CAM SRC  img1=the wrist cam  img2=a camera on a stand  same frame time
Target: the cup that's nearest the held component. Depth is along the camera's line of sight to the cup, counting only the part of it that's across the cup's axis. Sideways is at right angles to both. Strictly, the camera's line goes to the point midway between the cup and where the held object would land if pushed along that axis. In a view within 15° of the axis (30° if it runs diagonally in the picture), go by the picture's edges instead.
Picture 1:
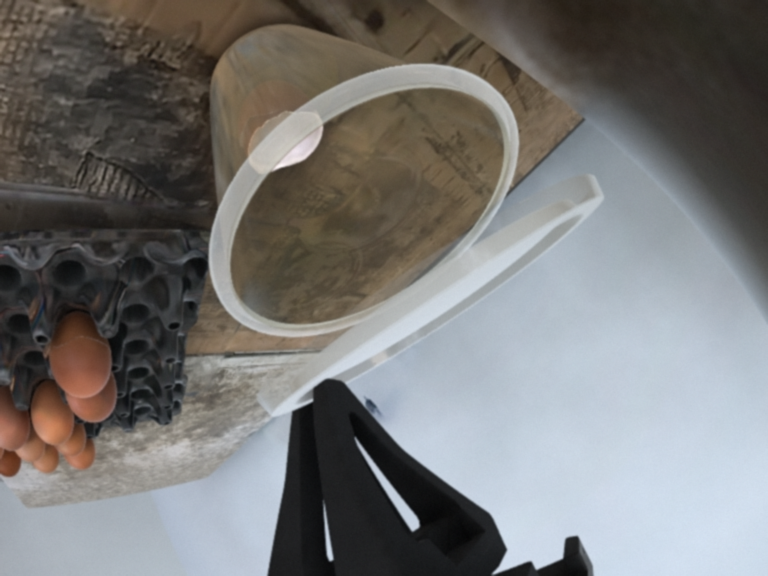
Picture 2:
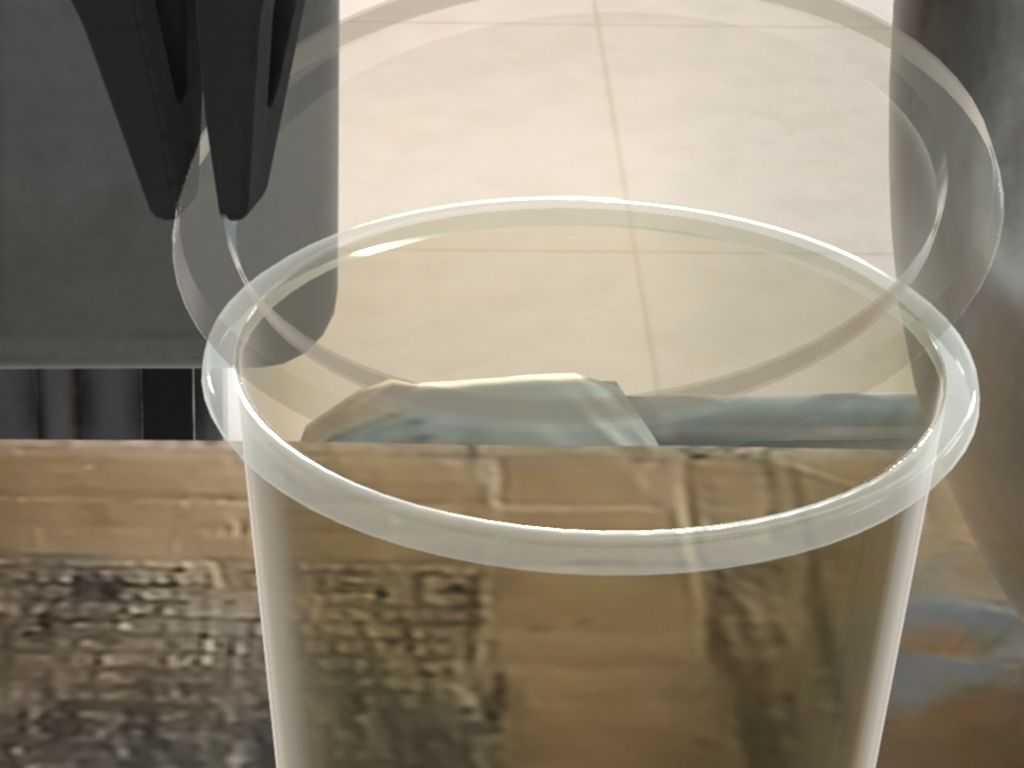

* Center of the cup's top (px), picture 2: (591, 353)
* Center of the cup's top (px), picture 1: (389, 236)
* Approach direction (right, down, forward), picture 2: [-0.03, 0.89, 0.46]
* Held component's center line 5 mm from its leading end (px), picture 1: (444, 316)

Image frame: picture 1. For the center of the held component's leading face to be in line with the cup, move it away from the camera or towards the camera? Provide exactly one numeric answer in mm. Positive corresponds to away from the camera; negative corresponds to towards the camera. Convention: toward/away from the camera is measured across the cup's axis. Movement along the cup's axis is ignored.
-4.5
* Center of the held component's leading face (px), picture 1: (435, 302)
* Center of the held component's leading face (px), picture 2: (585, 205)
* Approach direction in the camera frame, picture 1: [-0.50, -0.76, 0.42]
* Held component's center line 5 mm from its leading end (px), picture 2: (583, 175)
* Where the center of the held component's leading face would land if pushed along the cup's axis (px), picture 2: (578, 366)

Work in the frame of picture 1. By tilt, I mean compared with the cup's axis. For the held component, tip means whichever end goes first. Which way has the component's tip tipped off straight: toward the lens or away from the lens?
Toward the lens, by 12°.
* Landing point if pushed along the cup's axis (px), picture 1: (392, 243)
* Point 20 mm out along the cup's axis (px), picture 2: (597, 224)
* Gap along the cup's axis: 24.6 mm

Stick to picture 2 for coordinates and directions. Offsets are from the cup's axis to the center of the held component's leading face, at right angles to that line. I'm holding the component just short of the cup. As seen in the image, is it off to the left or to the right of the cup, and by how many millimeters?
To the left, 1.7 mm

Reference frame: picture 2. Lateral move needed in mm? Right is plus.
1.7 mm
